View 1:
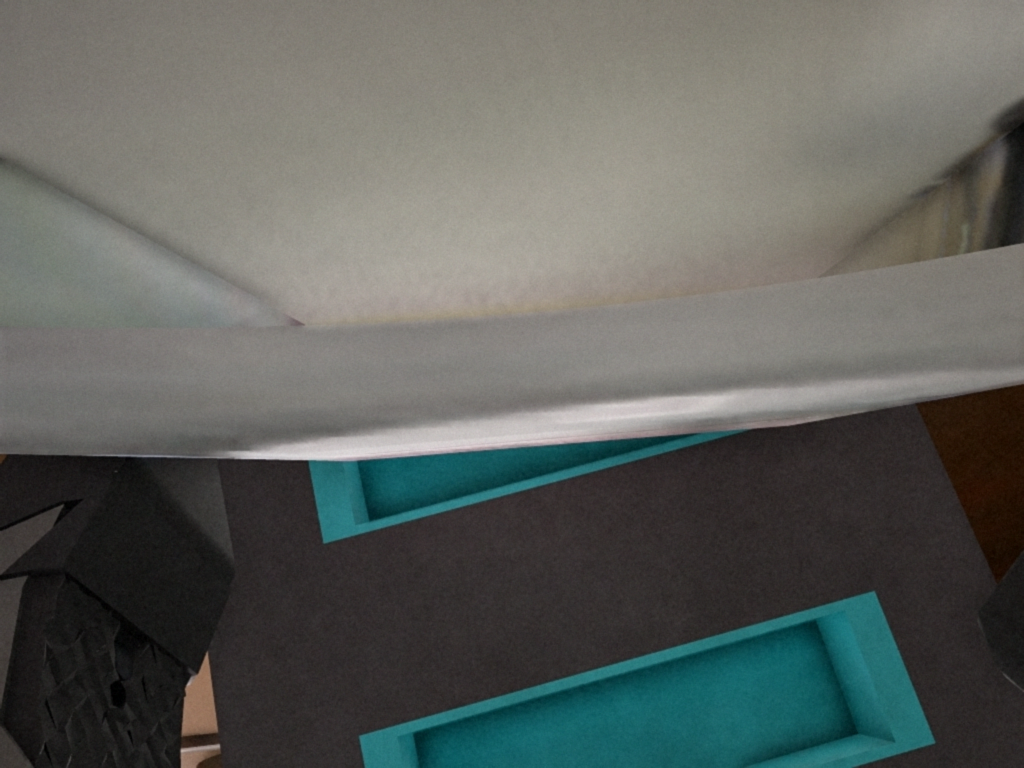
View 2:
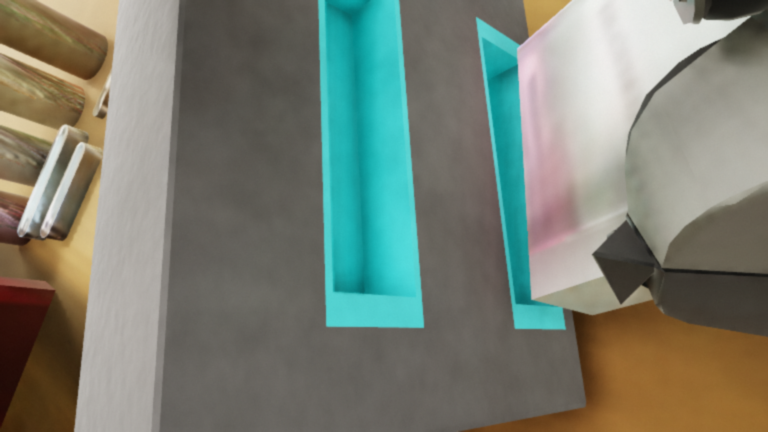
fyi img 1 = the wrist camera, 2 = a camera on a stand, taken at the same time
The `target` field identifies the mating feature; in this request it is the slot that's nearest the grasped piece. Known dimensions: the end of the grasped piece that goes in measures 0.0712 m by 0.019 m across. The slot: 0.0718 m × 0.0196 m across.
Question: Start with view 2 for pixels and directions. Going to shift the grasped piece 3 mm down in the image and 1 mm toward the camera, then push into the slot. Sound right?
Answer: No. That move goes the wrong way. Tilt the grasped piece's tail end 9° down in the image and 10° away from the camera, pivoting on its leading end. Roll it 11° counterclockwise, as seen from its tail end. Shift the grasped piece 3 mm up in the image and 1 mm toward the camera. Then guide it straight in.
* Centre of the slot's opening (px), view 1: [549, 415]
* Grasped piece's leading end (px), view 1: [562, 385]
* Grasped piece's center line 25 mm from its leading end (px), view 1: [566, 366]
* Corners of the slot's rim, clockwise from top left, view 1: [333, 415], [729, 312], [769, 415], [355, 525]
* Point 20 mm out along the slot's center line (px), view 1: [551, 376]
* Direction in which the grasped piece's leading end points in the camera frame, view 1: [0.04, 0.10, 0.99]
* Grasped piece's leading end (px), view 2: [551, 170]
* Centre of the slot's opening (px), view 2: [519, 168]
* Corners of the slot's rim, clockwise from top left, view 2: [481, 36], [522, 61], [559, 307], [515, 304]
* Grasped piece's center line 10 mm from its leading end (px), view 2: [583, 153]
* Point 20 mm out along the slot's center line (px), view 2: [592, 142]
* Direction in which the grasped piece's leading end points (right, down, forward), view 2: [-0.49, 0.34, 0.80]
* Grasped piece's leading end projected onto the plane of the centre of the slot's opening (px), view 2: [525, 179]
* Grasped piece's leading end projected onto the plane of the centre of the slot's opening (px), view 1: [561, 399]
